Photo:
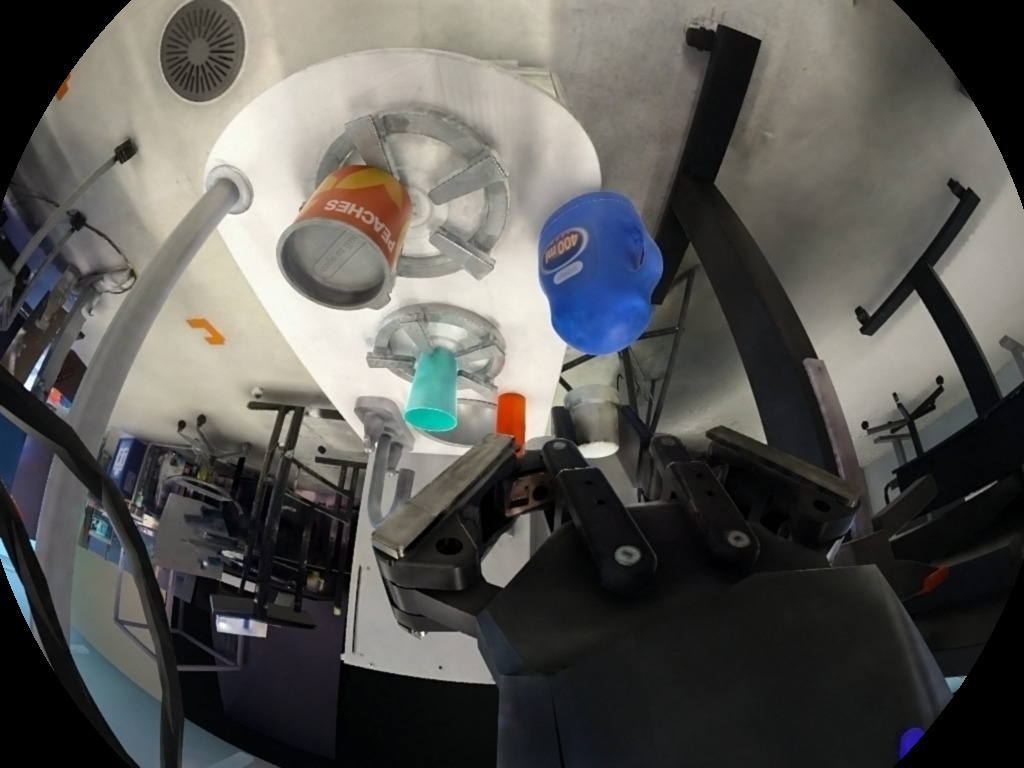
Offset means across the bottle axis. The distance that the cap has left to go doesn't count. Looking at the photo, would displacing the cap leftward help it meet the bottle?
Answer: No

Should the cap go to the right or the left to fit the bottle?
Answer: It should go to the right.

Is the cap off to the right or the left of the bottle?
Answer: It's off to the left.

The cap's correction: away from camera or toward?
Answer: Away from the camera.
